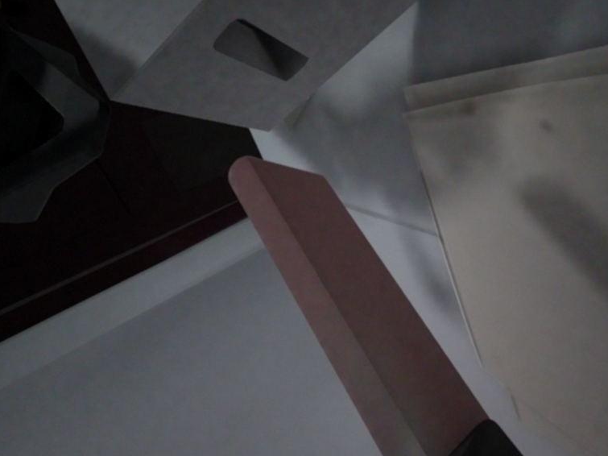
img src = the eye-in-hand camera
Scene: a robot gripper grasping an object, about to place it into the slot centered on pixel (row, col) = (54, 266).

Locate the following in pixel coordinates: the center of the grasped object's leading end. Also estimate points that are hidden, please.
(275, 171)

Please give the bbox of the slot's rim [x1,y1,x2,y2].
[213, 18, 307, 80]

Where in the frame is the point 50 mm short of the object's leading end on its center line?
(388, 345)

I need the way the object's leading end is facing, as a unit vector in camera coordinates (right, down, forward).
[-0.58, -0.75, 0.33]

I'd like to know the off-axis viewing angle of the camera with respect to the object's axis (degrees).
58.2 deg

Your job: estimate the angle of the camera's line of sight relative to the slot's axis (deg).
55.1 deg

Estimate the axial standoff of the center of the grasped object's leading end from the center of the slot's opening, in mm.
33.9 mm

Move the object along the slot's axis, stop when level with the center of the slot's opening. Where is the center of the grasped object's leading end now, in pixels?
(211, 67)

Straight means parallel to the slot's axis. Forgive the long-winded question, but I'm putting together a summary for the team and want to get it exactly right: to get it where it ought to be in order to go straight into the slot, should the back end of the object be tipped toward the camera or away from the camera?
Away

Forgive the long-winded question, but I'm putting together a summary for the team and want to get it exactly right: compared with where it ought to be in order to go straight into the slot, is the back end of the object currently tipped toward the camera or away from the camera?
Toward

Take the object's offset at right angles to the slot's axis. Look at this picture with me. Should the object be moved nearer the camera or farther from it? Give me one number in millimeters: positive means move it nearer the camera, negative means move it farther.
-5.8 mm

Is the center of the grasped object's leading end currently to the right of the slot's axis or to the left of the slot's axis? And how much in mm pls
Left, 14.5 mm

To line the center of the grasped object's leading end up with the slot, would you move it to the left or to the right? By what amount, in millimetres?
Right, 14.5 mm

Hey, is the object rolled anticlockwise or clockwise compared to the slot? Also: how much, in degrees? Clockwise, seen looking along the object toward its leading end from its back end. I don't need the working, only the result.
Clockwise, 1.5 deg

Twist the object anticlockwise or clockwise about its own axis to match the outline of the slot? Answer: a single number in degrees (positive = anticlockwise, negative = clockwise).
+1.5
